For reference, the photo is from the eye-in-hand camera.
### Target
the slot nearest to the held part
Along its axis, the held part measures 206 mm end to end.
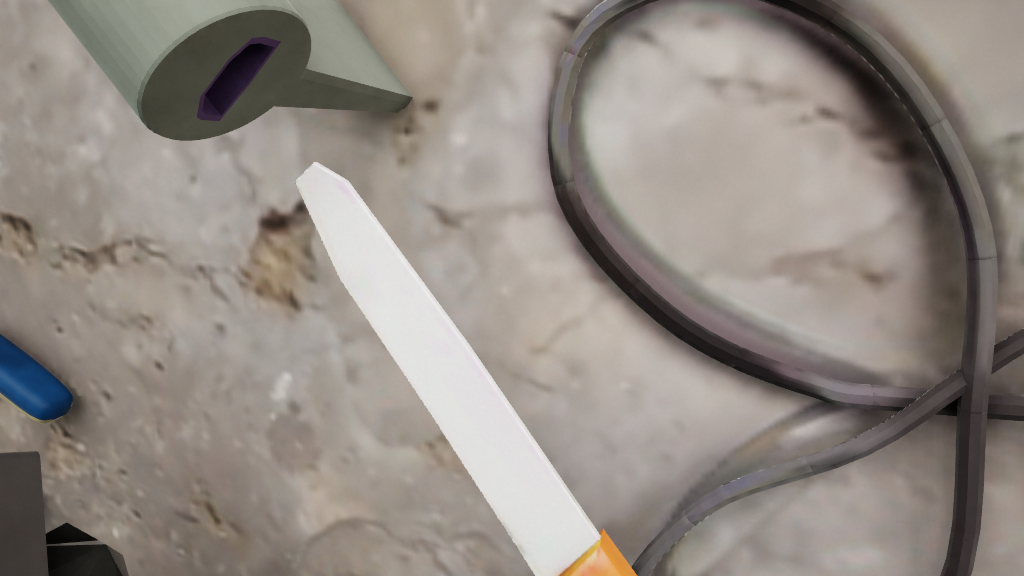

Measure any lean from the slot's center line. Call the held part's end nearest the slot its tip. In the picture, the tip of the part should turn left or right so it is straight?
left
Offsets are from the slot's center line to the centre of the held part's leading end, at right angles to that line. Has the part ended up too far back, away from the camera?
Yes
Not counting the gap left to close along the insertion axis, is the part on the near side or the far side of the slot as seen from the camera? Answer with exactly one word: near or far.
far
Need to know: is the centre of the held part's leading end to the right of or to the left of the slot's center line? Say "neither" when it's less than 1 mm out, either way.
neither
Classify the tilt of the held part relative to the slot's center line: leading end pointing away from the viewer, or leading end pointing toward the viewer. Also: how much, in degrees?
Toward, 1°
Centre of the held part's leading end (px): (305, 171)
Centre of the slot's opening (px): (233, 80)
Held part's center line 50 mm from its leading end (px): (438, 363)
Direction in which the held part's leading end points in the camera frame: [-0.56, -0.83, -0.01]
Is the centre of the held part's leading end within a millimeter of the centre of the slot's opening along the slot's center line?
No
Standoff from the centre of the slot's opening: 18.1 mm
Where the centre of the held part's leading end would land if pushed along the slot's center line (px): (253, 104)
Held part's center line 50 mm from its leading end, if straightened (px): (449, 355)
